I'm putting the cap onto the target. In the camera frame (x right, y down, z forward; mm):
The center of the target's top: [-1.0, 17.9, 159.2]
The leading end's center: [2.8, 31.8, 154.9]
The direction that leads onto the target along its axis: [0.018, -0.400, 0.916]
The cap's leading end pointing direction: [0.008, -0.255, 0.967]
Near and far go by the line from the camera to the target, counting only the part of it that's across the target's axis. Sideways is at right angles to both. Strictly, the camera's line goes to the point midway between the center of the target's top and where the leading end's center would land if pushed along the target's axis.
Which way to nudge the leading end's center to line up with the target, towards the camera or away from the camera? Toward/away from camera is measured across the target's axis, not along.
Towards

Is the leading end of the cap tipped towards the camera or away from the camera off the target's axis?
Away

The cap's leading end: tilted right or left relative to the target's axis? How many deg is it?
0 deg

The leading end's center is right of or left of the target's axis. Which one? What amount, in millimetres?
4.2 mm right
